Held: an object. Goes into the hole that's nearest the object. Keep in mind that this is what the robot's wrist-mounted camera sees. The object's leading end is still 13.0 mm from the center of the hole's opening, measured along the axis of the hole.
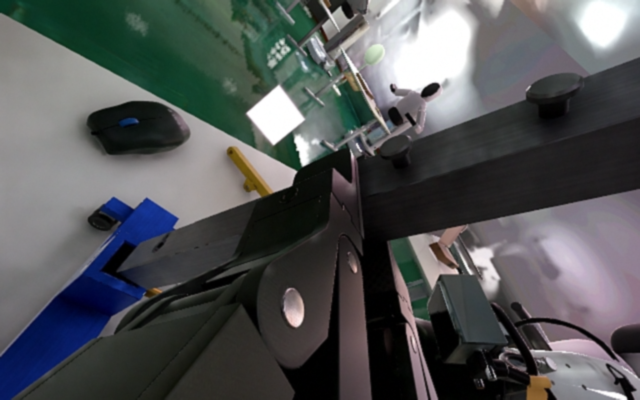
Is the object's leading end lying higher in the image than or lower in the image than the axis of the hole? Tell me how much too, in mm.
Lower, 4.6 mm
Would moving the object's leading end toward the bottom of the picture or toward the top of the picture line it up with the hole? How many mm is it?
Up, 4.6 mm
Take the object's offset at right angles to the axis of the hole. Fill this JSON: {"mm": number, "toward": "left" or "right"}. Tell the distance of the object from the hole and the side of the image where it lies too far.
{"mm": 4.0, "toward": "right"}
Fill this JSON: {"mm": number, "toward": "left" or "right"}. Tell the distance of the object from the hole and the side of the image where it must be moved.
{"mm": 4.0, "toward": "left"}
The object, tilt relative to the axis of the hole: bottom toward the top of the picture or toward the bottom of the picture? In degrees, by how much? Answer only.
Up, 7°
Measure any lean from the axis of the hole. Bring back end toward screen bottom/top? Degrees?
Toward screen top, 7°
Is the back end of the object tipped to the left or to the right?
right
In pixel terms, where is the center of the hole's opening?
[130, 263]
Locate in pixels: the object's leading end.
[143, 265]
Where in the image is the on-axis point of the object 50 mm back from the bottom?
[199, 249]
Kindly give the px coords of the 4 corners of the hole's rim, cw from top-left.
[124, 240], [157, 258], [137, 287], [99, 270]
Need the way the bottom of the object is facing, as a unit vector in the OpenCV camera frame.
[-0.85, 0.27, 0.44]
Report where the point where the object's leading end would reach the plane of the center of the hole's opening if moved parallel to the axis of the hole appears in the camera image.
[133, 273]
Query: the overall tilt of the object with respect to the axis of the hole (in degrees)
11°
